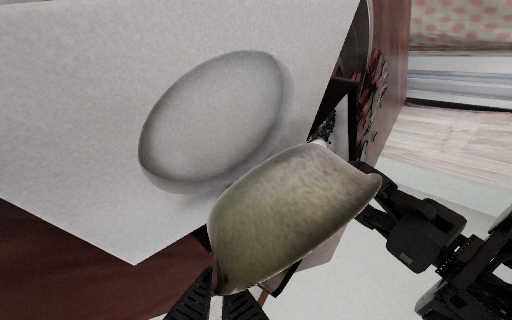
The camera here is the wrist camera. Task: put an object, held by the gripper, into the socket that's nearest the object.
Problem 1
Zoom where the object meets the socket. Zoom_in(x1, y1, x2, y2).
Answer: zoom_in(70, 0, 340, 270)
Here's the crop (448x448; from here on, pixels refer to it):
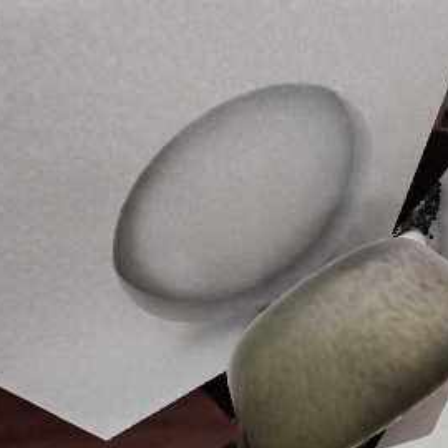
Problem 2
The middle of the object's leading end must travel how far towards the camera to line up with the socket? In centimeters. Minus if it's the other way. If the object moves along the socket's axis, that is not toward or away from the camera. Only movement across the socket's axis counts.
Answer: +3.2
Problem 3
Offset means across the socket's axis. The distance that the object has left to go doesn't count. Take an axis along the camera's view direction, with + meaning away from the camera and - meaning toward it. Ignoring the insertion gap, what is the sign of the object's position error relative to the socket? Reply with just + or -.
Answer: +
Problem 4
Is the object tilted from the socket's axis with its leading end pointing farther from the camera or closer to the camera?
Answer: closer
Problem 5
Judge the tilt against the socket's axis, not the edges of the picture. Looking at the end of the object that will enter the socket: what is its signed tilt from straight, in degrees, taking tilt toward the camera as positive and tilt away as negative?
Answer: 18°
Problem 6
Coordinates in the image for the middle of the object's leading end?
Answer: (309, 285)
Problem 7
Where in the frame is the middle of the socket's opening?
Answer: (267, 229)
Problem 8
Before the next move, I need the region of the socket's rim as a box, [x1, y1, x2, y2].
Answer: [112, 83, 373, 322]
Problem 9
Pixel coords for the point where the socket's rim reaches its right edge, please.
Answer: (373, 142)
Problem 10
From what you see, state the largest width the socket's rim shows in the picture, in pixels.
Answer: 297 px
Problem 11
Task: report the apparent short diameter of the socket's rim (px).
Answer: 193 px
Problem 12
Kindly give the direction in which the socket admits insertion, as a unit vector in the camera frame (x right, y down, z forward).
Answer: [-0.57, -0.67, 0.47]
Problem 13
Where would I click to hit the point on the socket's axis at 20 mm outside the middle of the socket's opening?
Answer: (302, 272)
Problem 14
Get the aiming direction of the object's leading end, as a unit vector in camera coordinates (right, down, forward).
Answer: [-0.56, -0.81, 0.18]
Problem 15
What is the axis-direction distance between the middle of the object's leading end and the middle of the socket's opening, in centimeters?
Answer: 0.9 cm
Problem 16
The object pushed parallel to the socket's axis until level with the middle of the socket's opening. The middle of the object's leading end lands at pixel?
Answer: (296, 269)
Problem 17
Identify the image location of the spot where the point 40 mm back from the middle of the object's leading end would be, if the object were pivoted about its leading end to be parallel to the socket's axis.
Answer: (378, 370)
